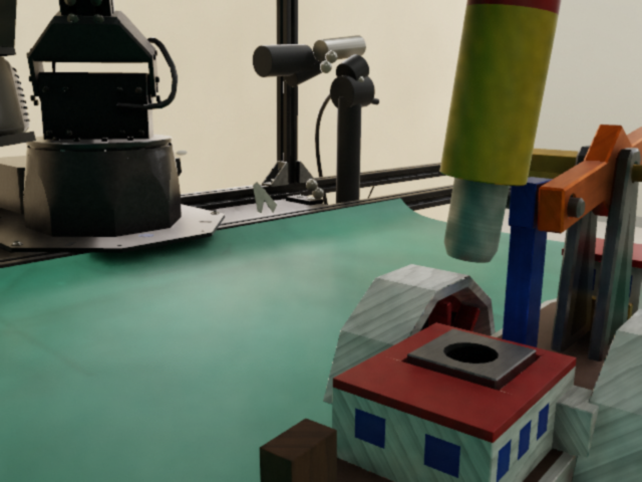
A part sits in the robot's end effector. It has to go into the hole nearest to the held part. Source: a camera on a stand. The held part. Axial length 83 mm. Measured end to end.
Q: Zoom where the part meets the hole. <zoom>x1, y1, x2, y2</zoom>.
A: <zoom>240, 10, 610, 380</zoom>
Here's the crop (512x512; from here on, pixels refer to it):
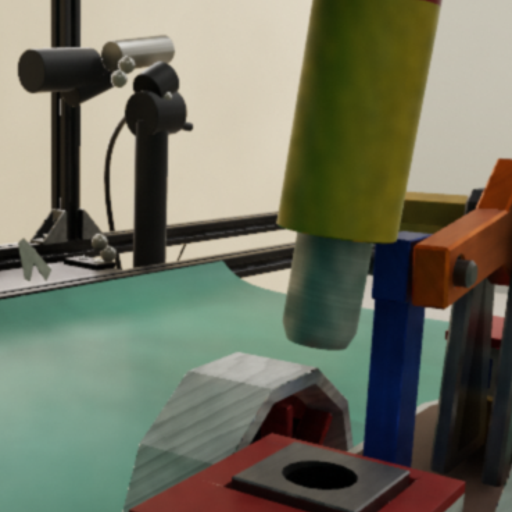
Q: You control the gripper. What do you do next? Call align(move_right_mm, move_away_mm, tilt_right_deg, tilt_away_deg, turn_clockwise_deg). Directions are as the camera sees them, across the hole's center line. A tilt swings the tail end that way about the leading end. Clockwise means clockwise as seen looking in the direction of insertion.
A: align(2.1, 0.5, -6, -2, 0)
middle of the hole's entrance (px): (319, 474)
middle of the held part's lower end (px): (316, 341)
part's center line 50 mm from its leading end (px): (363, 72)
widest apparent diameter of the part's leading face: 68 px
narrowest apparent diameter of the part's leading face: 14 px
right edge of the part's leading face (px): (350, 347)
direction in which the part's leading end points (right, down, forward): [-0.12, 0.97, 0.22]
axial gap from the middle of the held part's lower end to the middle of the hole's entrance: 27.0 mm
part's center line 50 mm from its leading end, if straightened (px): (333, 70)
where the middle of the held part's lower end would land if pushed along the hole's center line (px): (308, 474)
